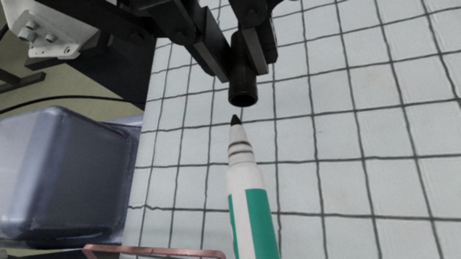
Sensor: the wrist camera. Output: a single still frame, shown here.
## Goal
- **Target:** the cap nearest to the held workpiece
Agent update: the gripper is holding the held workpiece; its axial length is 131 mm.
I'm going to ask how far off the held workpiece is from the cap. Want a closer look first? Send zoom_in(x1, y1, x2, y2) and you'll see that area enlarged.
zoom_in(160, 60, 280, 180)
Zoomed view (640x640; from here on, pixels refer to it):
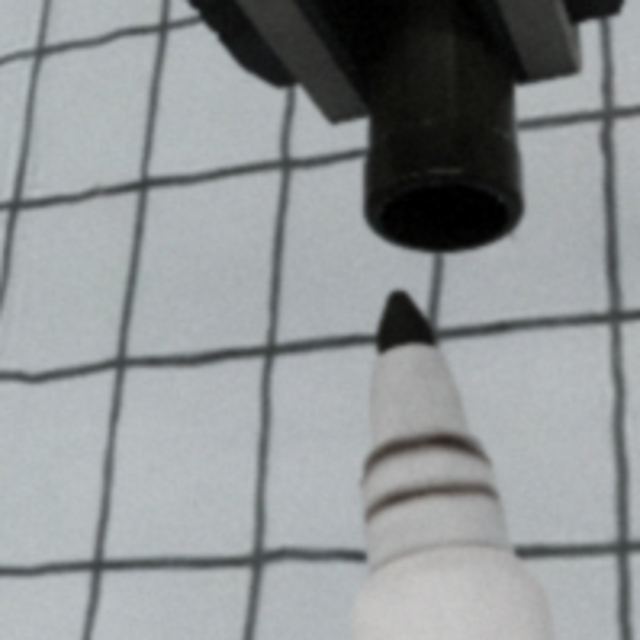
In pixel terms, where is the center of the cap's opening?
(444, 218)
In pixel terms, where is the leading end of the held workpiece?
(397, 293)
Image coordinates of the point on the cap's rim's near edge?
(444, 184)
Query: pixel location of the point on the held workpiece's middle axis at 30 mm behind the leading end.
(444, 589)
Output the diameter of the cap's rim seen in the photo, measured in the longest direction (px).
128 px
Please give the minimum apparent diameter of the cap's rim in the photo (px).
63 px
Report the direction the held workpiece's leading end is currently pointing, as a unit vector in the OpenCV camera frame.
[-0.12, -0.84, 0.53]
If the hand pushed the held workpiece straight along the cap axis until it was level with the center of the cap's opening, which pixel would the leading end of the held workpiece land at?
(397, 203)
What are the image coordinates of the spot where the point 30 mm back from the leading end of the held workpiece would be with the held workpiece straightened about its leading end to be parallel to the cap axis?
(398, 609)
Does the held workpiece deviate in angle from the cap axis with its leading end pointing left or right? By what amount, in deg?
left, 8°
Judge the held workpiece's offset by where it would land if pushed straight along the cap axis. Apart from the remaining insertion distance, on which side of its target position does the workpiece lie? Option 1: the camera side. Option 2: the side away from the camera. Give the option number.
1
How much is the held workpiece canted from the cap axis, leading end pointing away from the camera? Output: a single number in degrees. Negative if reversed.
9
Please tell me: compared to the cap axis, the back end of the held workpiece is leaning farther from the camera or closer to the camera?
closer
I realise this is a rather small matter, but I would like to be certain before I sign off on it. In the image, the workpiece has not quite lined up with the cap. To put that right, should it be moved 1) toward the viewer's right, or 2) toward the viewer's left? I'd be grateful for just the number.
1
